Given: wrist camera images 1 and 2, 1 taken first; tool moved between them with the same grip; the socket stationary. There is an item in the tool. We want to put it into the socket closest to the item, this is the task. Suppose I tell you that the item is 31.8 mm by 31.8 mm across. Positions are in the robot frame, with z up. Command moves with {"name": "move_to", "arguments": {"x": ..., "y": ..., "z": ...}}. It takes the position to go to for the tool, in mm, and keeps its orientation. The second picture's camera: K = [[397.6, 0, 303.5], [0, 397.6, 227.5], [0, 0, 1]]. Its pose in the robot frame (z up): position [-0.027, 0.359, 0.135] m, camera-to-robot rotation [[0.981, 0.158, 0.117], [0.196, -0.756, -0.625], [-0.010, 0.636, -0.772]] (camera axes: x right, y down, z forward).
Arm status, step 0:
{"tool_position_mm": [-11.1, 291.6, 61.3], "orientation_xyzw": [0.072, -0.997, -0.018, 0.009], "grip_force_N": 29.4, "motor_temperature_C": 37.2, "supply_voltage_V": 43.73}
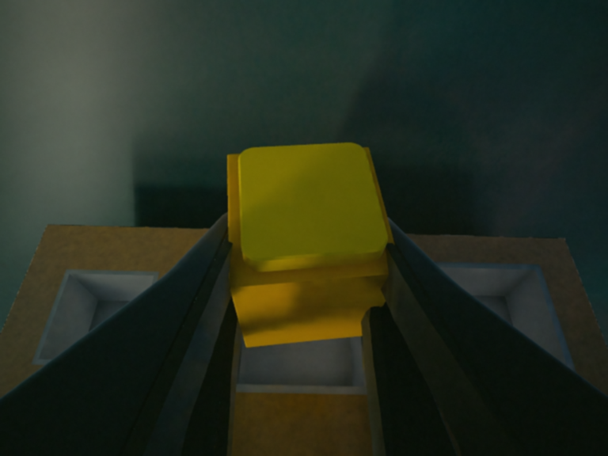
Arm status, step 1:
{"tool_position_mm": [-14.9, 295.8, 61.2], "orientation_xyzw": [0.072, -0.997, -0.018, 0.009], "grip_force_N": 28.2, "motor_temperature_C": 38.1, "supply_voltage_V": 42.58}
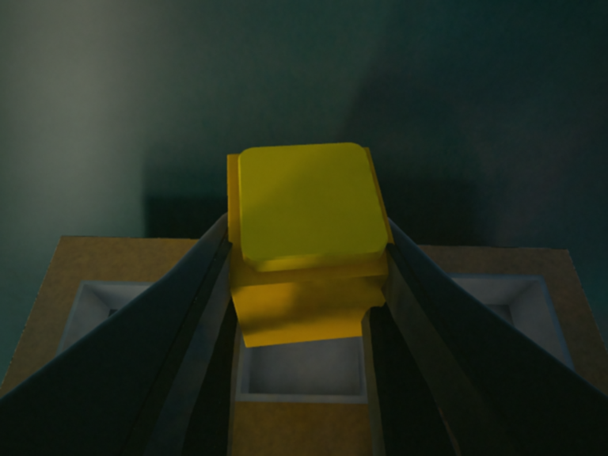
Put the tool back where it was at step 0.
{"name": "move_to", "arguments": {"x": -11.1, "y": 291.6, "z": 61.3}}
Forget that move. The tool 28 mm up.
{"name": "move_to", "arguments": {"x": -14.9, "y": 295.8, "z": 89.2}}
